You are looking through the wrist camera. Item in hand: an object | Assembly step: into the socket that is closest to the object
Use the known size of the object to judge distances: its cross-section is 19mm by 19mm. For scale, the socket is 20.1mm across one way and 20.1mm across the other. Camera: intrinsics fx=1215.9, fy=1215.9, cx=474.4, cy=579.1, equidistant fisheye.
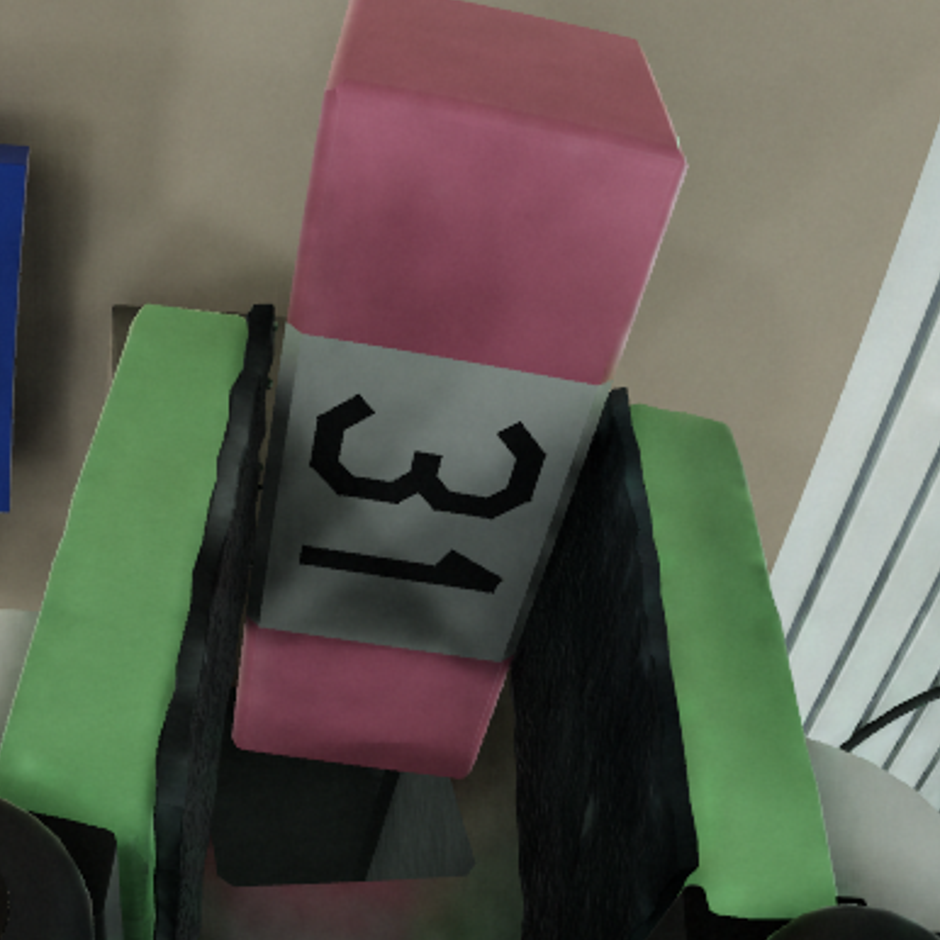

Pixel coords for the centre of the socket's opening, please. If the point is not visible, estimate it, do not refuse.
[329, 778]
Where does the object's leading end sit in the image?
[356, 680]
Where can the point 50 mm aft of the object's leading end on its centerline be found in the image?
[493, 115]
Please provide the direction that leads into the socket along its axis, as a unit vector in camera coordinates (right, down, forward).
[-0.25, 0.75, 0.61]
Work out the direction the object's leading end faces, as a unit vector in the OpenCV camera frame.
[-0.22, 0.70, 0.68]
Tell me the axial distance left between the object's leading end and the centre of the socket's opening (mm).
2.9 mm
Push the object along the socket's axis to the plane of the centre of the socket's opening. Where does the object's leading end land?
[350, 704]
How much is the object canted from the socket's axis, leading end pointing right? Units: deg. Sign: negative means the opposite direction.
1
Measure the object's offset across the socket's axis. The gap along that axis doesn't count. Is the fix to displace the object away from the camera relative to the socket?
No
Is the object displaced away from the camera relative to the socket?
Yes
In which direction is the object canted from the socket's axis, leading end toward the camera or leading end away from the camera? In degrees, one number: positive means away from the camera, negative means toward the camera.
5
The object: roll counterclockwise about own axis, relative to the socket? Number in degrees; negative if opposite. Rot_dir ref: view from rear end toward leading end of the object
-13
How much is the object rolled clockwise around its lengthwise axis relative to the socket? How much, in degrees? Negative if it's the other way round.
13
